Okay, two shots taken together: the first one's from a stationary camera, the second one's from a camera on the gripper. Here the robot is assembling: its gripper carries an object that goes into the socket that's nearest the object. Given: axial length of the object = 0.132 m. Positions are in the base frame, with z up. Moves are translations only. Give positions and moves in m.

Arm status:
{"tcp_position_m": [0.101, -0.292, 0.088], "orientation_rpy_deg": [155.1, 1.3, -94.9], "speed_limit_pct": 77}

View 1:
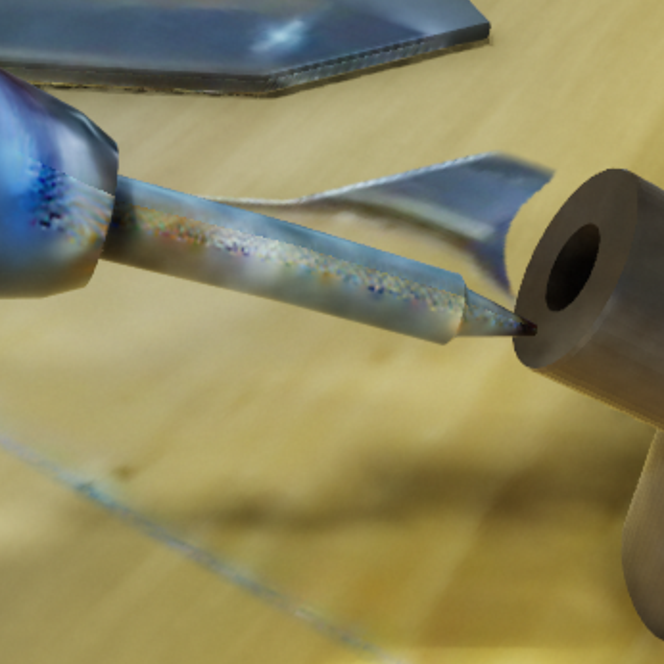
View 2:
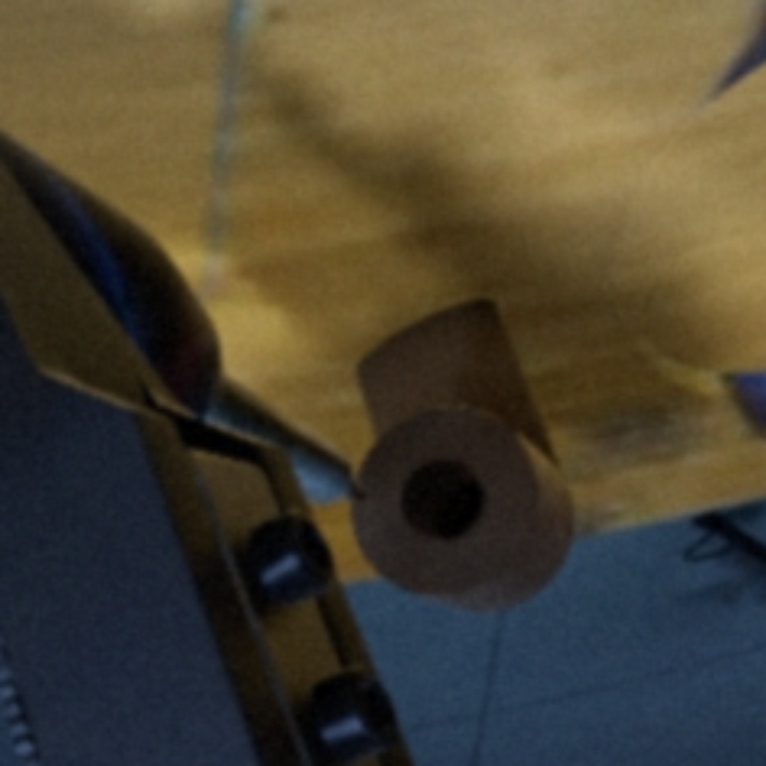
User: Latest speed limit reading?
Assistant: 77%
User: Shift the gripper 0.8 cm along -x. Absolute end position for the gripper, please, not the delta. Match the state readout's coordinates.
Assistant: [0.093, -0.292, 0.088]
